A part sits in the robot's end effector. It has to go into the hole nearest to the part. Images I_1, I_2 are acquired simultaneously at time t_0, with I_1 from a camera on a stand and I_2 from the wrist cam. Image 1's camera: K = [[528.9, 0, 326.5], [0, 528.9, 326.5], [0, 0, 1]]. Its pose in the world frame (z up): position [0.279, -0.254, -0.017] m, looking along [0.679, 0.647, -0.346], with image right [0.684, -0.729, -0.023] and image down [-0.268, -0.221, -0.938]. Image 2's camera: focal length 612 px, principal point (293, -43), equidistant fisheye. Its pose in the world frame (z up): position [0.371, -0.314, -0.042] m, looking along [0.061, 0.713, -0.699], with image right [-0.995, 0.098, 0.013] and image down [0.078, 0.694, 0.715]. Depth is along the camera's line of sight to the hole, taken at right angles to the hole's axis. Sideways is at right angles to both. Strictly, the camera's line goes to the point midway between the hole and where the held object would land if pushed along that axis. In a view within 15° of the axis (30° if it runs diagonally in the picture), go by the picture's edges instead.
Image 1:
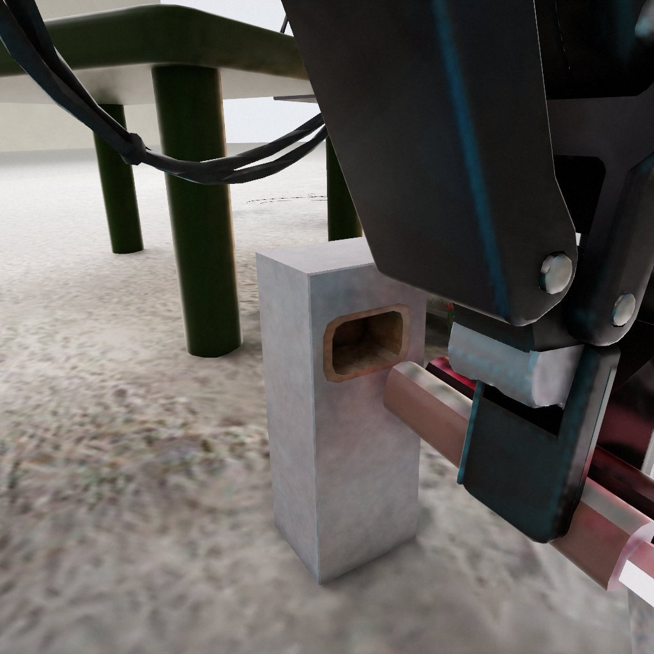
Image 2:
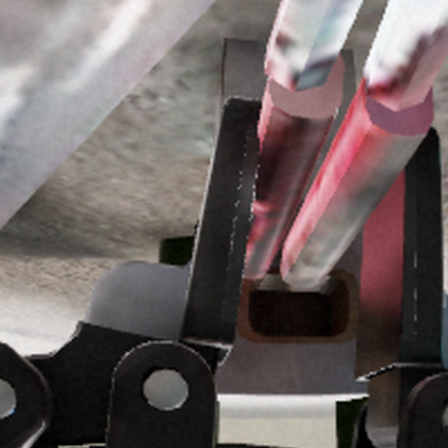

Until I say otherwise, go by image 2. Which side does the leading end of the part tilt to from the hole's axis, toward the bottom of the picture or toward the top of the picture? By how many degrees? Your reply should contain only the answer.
down, 5°
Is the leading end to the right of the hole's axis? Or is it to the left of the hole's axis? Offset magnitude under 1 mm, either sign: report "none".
left
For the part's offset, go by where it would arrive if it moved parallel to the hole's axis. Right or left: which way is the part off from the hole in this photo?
It's off to the left.
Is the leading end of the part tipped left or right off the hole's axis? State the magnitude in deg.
left, 1°
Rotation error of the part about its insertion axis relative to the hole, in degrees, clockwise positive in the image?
+7
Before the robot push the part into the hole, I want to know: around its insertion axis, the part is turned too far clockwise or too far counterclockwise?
Too far clockwise
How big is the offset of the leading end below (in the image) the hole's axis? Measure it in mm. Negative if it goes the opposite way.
-8.7
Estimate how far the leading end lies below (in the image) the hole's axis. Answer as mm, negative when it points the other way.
-8.7
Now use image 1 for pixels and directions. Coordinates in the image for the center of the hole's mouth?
(368, 342)
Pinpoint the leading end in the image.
(417, 382)
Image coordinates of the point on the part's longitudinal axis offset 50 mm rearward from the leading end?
(583, 498)
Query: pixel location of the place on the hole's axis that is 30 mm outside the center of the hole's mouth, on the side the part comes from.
(445, 383)
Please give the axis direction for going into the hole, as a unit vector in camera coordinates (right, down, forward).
[-0.51, -0.29, 0.81]
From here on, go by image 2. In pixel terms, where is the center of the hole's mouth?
(299, 305)
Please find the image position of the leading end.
(277, 255)
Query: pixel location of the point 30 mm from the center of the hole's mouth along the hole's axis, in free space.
(329, 274)
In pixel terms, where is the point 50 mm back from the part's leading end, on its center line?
(332, 137)
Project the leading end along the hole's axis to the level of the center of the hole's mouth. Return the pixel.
(269, 269)
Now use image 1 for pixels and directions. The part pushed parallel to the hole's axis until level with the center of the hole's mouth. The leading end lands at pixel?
(389, 366)
